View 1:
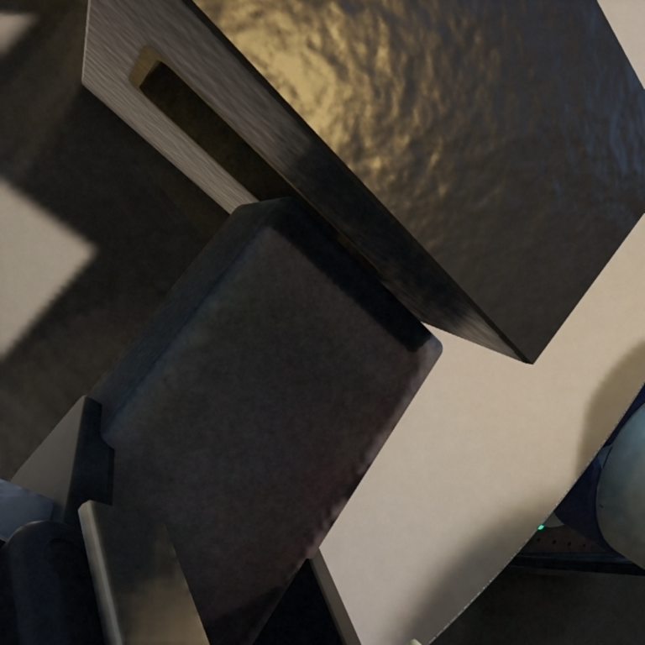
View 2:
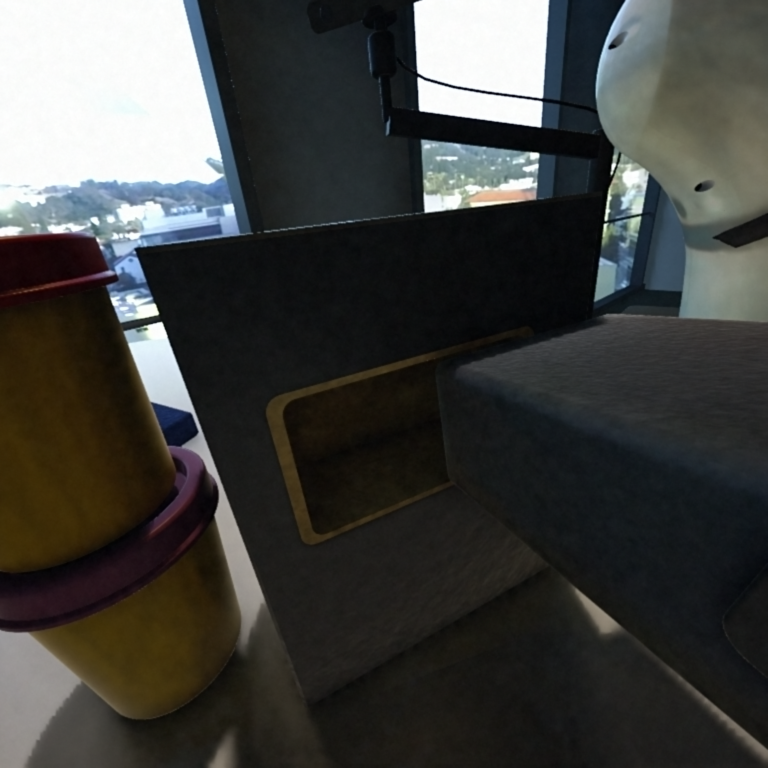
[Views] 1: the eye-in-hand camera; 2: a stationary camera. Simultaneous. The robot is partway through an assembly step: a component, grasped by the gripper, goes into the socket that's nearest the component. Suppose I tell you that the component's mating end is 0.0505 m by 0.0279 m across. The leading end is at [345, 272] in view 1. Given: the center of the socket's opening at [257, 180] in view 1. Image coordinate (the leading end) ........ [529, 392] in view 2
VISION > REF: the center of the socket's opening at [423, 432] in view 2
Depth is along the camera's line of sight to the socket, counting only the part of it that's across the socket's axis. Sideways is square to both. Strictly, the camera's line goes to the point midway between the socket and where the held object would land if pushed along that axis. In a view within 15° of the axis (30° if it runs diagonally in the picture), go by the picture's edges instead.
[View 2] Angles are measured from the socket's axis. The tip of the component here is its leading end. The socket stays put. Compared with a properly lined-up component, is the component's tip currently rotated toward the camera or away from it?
The tip is rotated 5.3° away from the camera.
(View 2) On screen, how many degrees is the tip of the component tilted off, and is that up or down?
4.8°, down
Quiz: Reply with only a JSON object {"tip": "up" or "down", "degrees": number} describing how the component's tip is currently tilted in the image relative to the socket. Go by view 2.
{"tip": "down", "degrees": 4.8}
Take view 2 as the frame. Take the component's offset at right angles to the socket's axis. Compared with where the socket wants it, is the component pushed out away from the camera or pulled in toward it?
Pushed out
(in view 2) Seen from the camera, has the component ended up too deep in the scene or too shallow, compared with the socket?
Too deep
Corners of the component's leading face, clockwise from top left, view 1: [240, 200], [293, 190], [450, 346], [380, 328]
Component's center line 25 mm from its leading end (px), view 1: [279, 365]
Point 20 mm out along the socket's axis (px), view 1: [195, 257]
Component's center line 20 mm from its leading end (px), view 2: [611, 419]
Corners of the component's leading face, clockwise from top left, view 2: [430, 361], [606, 312], [603, 415], [444, 480]
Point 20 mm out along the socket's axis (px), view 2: [485, 486]
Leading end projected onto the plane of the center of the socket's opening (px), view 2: [522, 389]
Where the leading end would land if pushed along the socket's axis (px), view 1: [350, 265]
